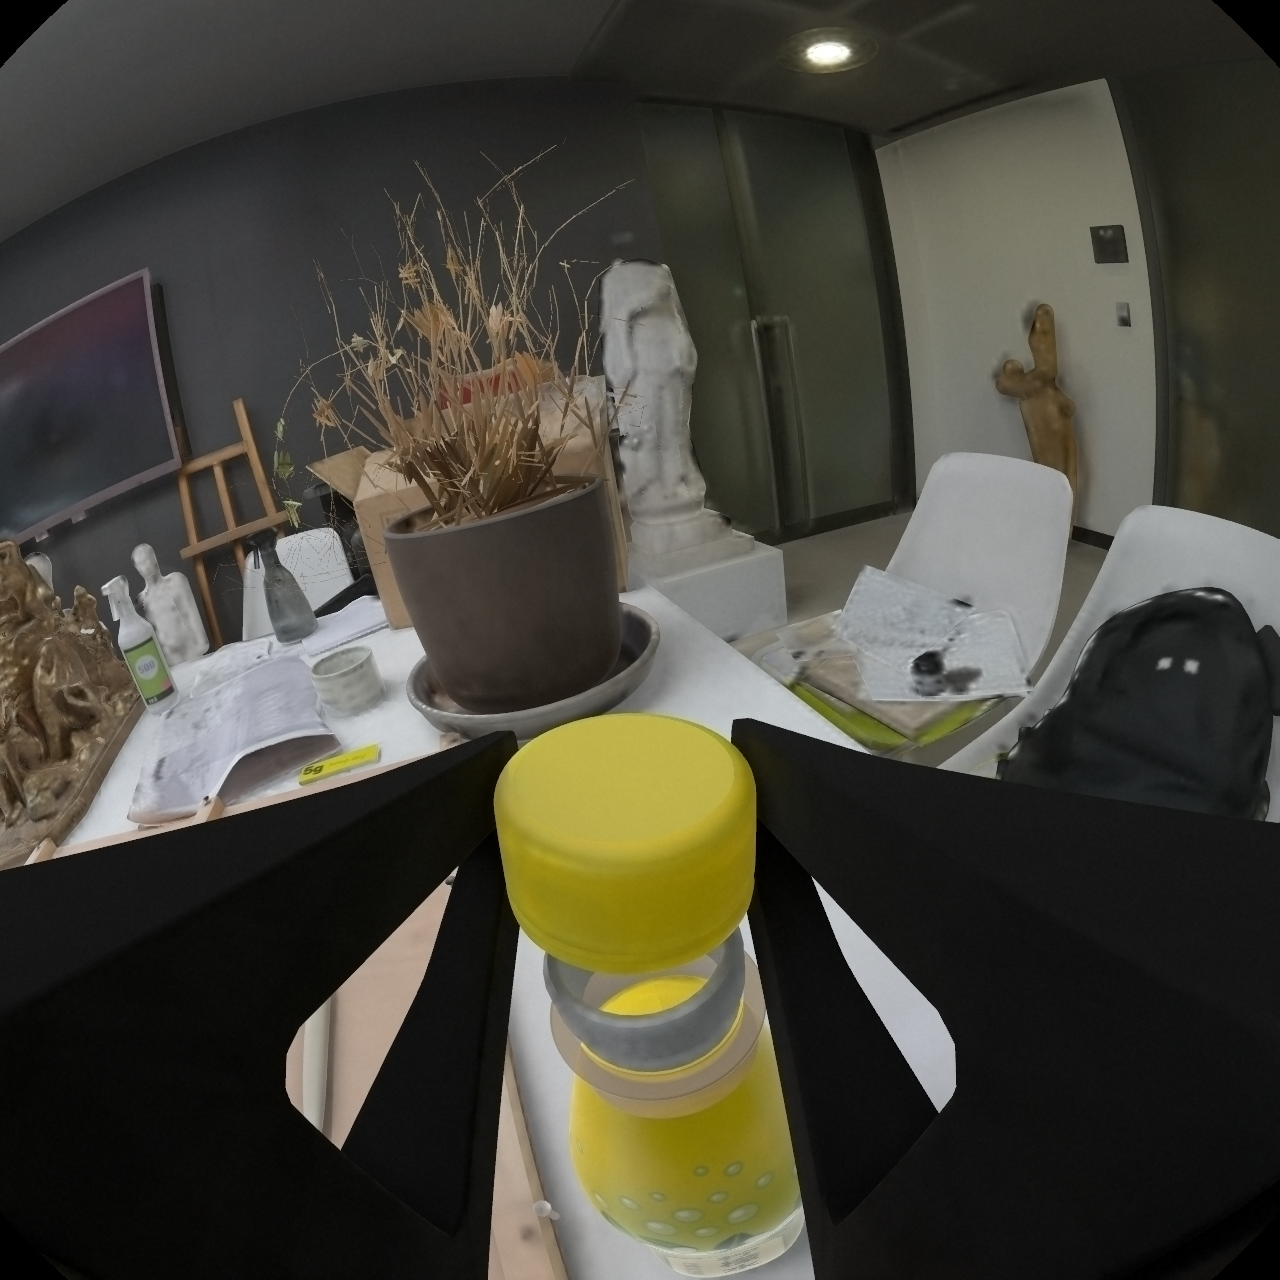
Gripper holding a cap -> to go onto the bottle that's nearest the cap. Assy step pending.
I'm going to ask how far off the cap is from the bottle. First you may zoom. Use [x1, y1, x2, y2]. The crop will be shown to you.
[450, 700, 910, 1160]
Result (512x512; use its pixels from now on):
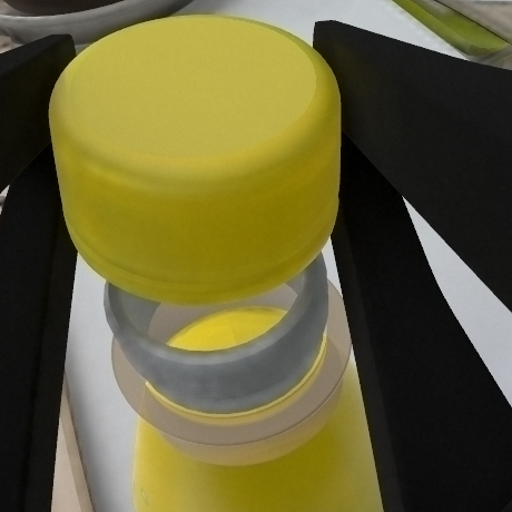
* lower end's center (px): (201, 202)
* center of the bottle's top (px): (210, 273)
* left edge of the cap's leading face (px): (67, 221)
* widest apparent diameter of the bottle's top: 219 px
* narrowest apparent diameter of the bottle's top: 168 px
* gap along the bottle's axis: 7.3 mm
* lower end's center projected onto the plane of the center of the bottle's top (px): (211, 241)
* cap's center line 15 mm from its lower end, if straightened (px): (177, 105)
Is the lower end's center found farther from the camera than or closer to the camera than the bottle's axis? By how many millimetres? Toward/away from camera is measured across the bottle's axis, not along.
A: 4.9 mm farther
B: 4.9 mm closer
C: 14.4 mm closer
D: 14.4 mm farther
A
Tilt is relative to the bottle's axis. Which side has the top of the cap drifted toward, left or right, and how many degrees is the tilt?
Right, 7.0°
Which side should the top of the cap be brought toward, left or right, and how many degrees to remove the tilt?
Left, 7.0°
